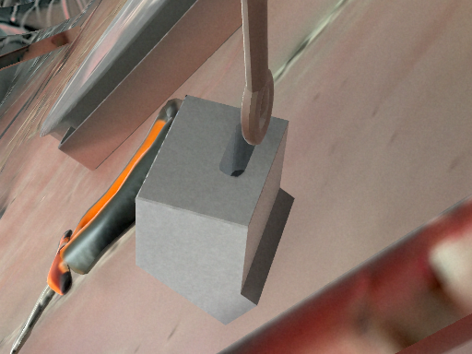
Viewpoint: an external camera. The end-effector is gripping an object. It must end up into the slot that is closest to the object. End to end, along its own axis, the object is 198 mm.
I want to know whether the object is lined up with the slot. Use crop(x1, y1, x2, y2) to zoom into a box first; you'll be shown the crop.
crop(100, 0, 390, 290)
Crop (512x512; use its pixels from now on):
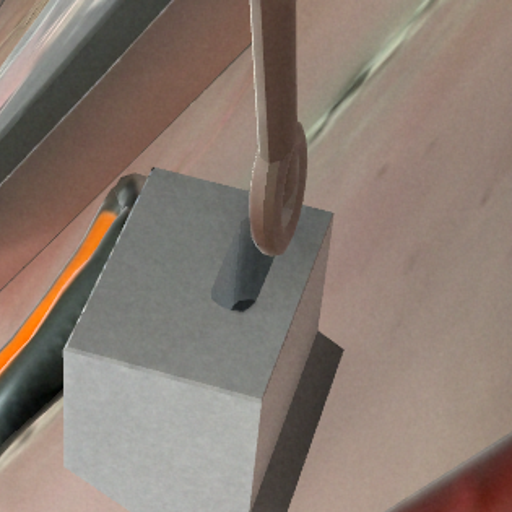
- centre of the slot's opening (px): [247, 261]
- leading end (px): [280, 242]
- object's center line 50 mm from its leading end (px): [273, 49]
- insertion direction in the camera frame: [-0.06, 0.67, 0.74]
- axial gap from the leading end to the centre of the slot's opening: 10.0 mm
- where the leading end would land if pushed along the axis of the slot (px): [277, 275]
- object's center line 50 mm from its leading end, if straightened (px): [301, 59]
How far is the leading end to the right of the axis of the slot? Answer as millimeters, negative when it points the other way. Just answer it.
6.6
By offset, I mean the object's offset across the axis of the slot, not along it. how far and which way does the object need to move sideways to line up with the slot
6.6 mm left
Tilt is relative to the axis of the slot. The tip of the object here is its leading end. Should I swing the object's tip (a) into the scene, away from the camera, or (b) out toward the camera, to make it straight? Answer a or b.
a
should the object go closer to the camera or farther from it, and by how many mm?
farther from the camera, 3.1 mm
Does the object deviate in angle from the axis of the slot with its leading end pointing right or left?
right
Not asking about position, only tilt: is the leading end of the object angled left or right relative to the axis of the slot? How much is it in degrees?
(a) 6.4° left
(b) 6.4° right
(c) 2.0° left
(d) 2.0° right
b
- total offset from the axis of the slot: 7.3 mm
